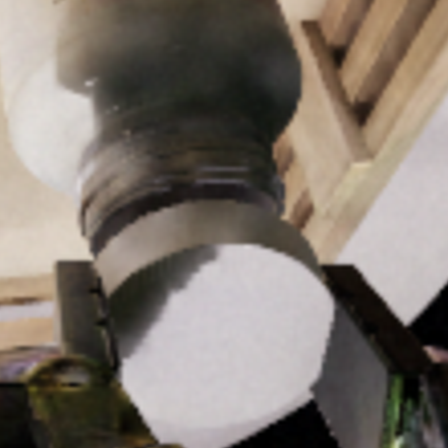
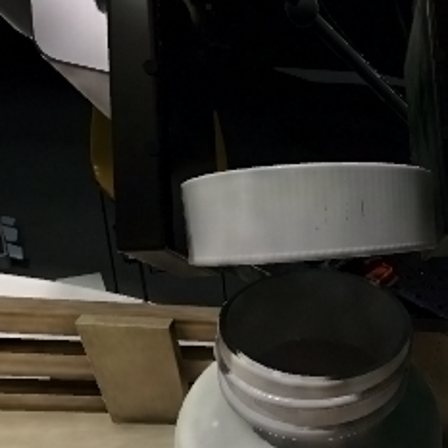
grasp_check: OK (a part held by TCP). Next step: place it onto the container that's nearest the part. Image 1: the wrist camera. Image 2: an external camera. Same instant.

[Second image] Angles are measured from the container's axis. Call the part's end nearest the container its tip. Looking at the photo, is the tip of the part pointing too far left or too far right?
It's pointing too far right.

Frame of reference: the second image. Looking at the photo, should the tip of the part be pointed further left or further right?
It should be pointed further left.

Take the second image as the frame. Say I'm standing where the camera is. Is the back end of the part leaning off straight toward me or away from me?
Away
